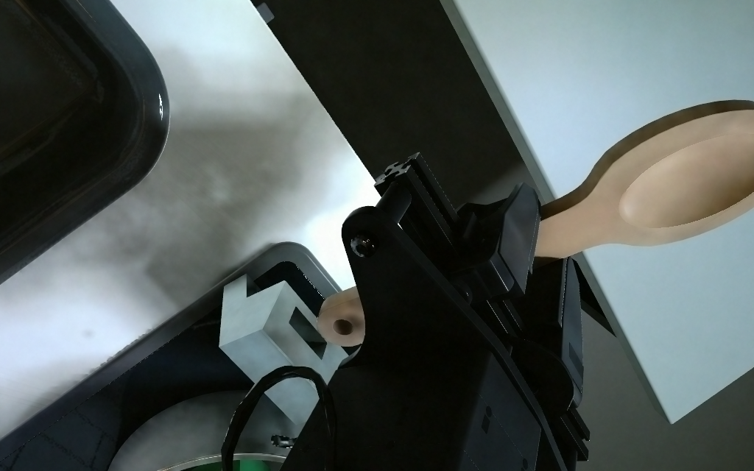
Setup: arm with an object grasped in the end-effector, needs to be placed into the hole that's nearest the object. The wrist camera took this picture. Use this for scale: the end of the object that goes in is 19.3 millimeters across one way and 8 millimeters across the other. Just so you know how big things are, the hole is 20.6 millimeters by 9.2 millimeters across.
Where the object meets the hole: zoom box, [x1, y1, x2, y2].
[250, 290, 350, 390]
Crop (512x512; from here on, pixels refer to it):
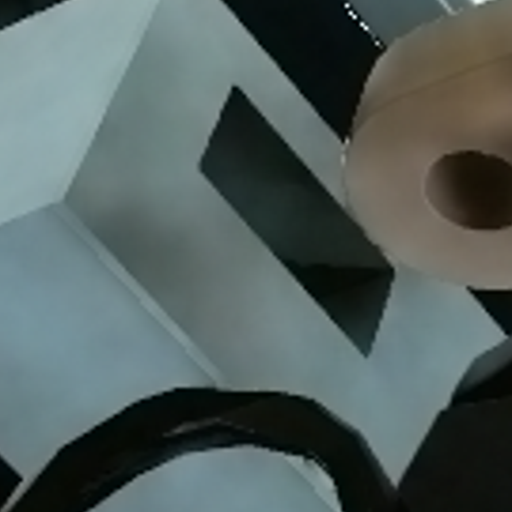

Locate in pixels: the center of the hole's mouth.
(301, 221)

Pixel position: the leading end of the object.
(379, 198)

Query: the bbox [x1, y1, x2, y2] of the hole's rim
[196, 81, 396, 360]

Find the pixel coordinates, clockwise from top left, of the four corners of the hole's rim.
(234, 81), (396, 270), (367, 360), (196, 168)

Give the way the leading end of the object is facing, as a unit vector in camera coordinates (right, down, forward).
[-0.83, 0.40, 0.39]

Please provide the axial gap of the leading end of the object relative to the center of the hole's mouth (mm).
6 mm

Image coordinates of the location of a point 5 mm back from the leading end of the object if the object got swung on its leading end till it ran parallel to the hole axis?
(434, 176)

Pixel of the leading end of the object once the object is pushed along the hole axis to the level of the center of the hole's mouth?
(319, 221)

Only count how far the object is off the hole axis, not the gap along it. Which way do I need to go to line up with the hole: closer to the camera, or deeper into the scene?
Closer to the camera.

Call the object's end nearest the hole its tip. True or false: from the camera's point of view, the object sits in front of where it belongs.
False

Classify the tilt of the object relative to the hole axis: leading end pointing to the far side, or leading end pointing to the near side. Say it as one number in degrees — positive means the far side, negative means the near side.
0

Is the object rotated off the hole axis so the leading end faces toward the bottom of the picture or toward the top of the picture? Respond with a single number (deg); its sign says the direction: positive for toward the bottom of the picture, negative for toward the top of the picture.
1

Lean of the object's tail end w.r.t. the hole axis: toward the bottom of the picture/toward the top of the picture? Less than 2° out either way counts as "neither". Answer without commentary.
neither
